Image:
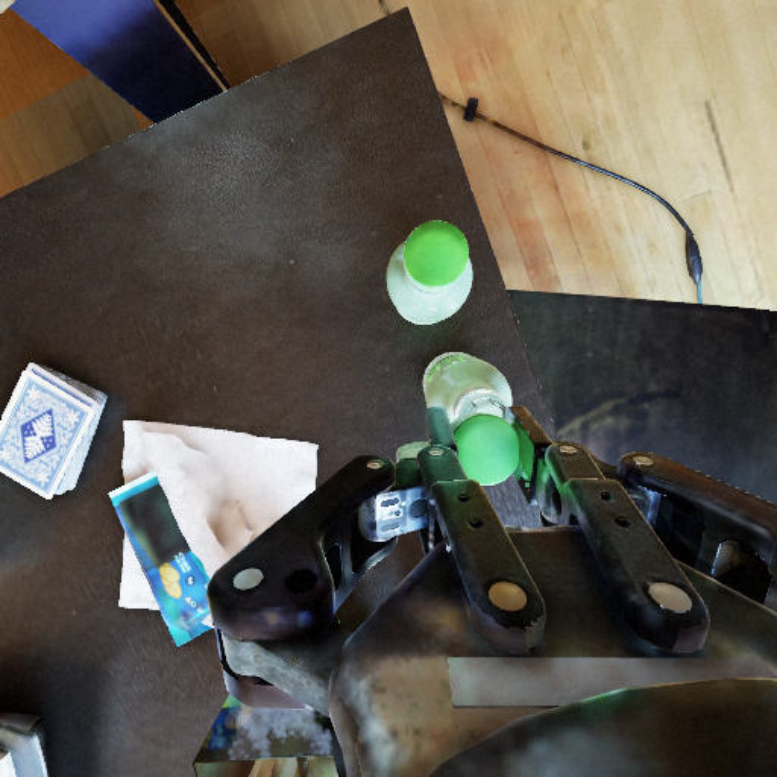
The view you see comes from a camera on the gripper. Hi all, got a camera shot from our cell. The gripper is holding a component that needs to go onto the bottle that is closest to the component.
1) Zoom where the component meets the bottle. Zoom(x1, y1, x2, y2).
zoom(400, 380, 560, 540)
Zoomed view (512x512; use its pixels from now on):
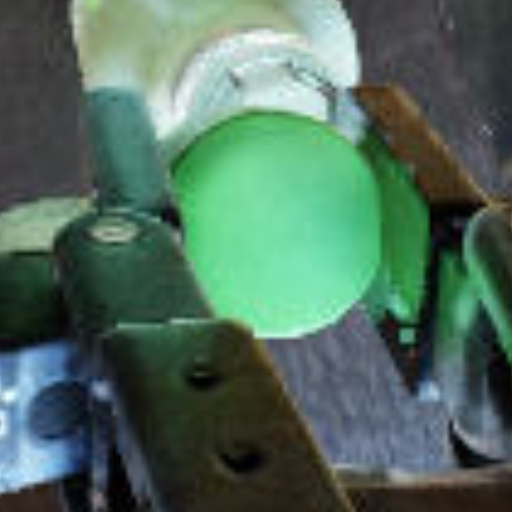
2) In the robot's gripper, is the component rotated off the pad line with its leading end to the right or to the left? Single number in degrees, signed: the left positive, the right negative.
1
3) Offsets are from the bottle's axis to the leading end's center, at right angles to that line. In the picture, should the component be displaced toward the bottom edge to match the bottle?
No
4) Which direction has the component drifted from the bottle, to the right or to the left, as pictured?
It has drifted to the left.
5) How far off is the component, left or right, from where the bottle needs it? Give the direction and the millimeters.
7.4 mm left
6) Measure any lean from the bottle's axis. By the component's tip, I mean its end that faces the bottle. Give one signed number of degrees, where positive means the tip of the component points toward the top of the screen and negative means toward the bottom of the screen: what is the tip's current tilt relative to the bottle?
-9
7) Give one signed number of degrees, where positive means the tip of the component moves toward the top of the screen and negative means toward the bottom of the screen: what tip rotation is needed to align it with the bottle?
9
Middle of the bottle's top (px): (287, 148)
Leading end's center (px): (240, 208)
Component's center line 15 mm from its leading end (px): (266, 221)
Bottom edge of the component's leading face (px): (240, 313)
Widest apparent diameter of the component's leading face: 211 px
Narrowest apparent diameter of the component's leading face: 207 px
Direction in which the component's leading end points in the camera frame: [0.01, 0.04, 1.00]
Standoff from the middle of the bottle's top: 10.0 mm
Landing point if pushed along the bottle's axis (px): (228, 188)
